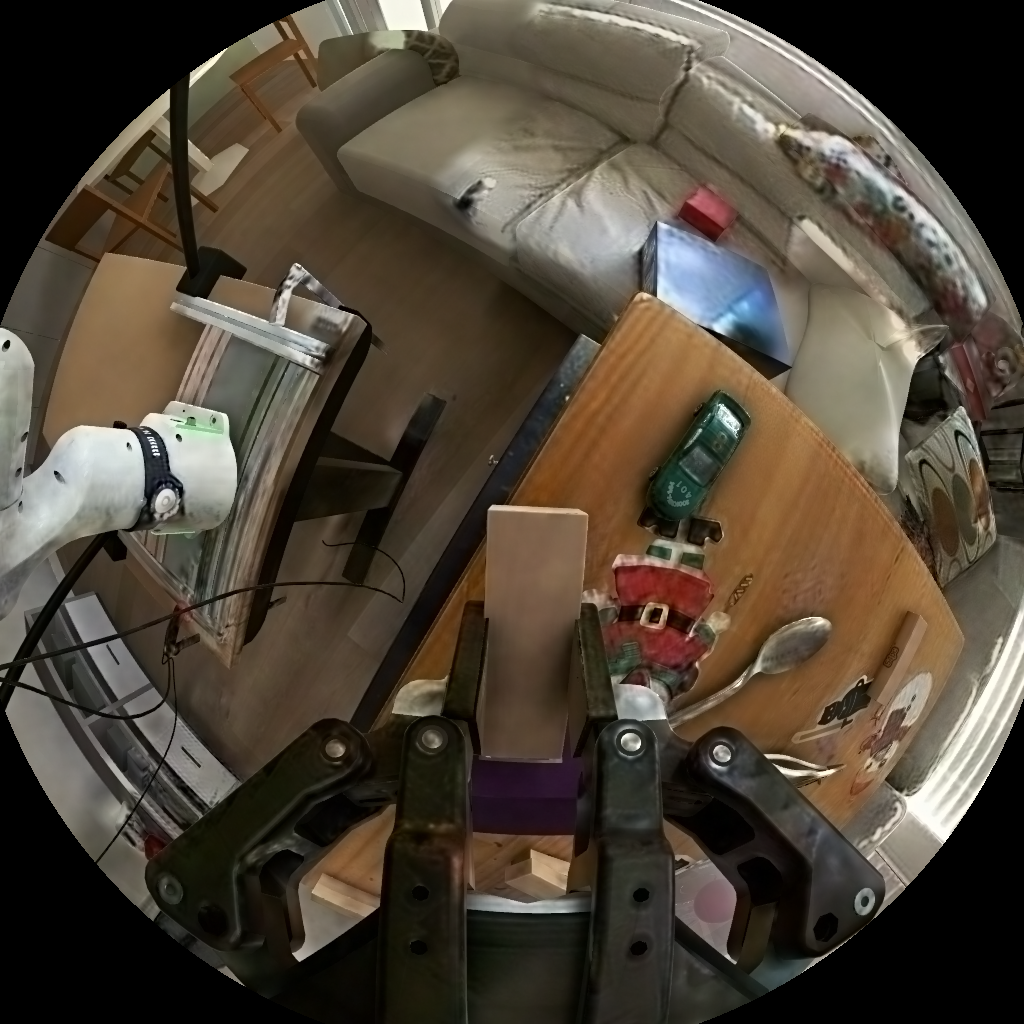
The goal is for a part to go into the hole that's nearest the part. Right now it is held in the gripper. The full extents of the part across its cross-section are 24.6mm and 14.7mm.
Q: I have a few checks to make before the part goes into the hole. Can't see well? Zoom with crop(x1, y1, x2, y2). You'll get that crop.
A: crop(320, 480, 820, 980)
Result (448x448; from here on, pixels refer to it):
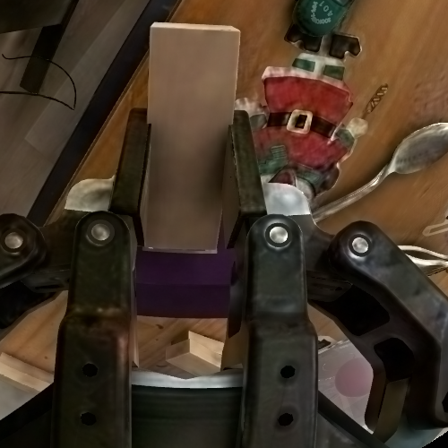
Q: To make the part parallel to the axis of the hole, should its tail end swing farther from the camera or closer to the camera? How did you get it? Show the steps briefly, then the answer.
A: If it were straight, the part would be seen about 39° from end-on
It's seen about 49° from end-on
Its tail end leans 49 - 39 = 10° farther from the camera, so its leading end points closer to the camera
So: closer
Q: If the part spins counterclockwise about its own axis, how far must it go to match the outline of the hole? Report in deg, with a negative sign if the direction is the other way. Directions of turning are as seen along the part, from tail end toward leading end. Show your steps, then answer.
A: Across its leading end, its midline runs from (145, 234) to (214, 236)
Matched to the hole, that would run from (146, 234) to (214, 237)
So it's rolled about 1° counterclockwise
So: -1
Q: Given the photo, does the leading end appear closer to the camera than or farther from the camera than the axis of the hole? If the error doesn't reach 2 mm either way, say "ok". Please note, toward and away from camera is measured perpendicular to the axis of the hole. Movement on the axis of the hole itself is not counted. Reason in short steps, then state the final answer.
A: Leading end at (180, 236), hole at (180, 236)
Gap along the axis ≈ 18.0 mm
Pushed straight in, it lands at (178, 262)
Its miss has a component of 27.0 px closer to the camera
Scale that way ≈ 1.85 px/mm
Offset = 27.0 / 1.85 = 14.6 mm
So: closer
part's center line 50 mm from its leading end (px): (189, 108)
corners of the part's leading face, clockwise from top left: (147, 222), (213, 224), (216, 250), (144, 247)
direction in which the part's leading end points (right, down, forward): [-0.05, 0.99, 0.10]
